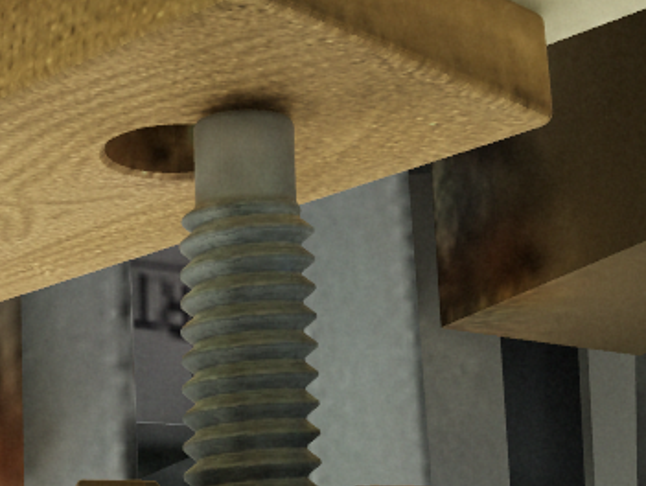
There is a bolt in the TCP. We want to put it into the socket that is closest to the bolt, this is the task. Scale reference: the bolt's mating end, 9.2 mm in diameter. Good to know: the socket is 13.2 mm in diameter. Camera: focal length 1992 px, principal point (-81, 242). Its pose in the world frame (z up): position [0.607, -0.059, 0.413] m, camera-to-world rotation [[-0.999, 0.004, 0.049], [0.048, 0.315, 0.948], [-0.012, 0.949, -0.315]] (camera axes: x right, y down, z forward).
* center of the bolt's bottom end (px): (243, 120)
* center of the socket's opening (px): (177, 152)
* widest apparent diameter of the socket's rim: 148 px
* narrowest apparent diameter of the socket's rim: 52 px
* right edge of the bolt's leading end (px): (293, 118)
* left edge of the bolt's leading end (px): (193, 121)
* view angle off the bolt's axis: 76°
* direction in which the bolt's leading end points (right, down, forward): [0.01, -0.98, 0.19]

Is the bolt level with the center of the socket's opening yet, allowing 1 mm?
yes
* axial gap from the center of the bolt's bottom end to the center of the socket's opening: 1 mm
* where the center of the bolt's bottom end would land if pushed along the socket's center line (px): (243, 112)
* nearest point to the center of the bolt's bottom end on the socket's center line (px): (178, 160)

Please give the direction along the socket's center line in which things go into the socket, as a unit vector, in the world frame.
[0.00, 0.00, -1.00]

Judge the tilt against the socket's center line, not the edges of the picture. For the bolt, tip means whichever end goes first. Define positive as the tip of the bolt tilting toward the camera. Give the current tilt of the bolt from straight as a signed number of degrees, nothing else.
7

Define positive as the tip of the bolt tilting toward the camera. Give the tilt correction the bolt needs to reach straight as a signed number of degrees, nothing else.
-7

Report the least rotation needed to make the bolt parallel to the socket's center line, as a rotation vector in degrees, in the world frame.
[7, 0, 0]

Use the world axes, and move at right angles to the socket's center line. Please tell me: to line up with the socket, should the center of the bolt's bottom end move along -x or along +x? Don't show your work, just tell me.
+x

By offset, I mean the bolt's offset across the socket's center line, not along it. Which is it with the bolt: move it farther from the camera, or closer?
Move it farther from the camera, 9 mm.
